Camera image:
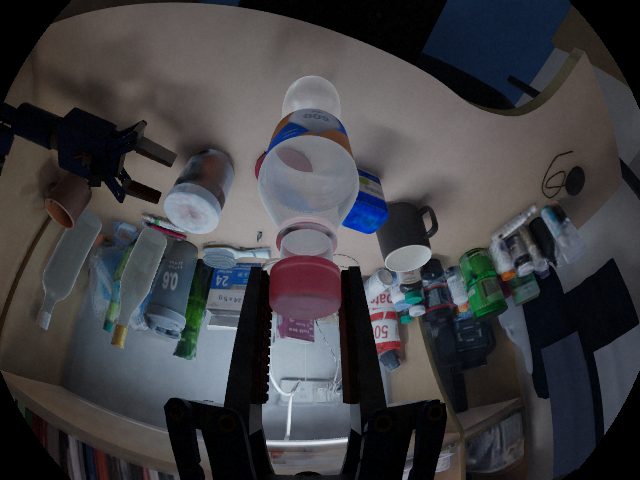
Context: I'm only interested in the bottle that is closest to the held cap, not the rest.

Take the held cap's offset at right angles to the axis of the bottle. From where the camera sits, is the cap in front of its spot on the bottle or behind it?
in front
